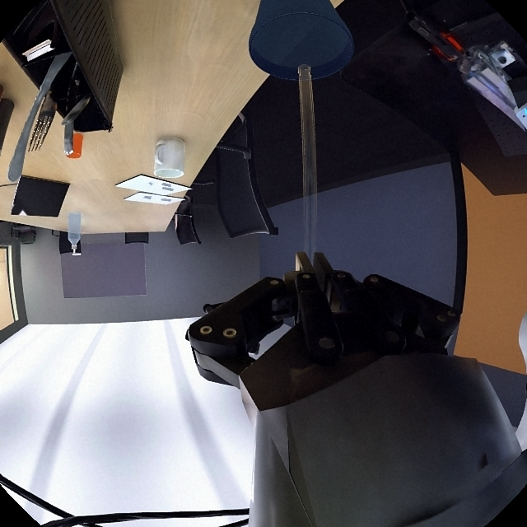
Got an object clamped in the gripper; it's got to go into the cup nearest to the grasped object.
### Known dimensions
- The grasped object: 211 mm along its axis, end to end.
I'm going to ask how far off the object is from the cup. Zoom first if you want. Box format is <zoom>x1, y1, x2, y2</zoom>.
<zoom>240, 0, 400, 160</zoom>
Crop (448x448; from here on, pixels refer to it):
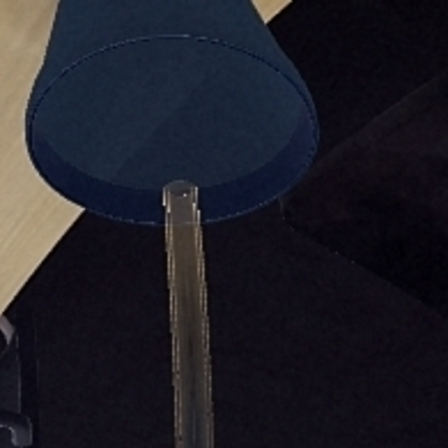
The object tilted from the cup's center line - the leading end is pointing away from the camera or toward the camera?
Toward
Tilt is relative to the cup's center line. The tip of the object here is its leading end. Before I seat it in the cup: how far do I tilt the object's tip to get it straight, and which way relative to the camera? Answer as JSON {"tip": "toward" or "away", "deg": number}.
{"tip": "away", "deg": 8}
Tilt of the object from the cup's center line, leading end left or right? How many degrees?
Right, 1°
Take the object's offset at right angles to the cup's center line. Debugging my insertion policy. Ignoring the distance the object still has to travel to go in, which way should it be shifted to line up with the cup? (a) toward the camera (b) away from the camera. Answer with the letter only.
a
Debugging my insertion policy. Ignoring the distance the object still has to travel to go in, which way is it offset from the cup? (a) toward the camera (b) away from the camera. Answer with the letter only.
b
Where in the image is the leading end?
(179, 188)
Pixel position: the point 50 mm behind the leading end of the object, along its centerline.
(190, 336)
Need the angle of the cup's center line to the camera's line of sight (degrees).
43°
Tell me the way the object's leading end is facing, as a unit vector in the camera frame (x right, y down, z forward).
[-0.01, -0.98, -0.20]
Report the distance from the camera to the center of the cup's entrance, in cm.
21.9 cm
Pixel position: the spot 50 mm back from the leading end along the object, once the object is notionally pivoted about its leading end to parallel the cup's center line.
(193, 325)
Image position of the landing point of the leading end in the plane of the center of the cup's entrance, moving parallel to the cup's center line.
(175, 151)
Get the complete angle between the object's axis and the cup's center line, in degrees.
8°
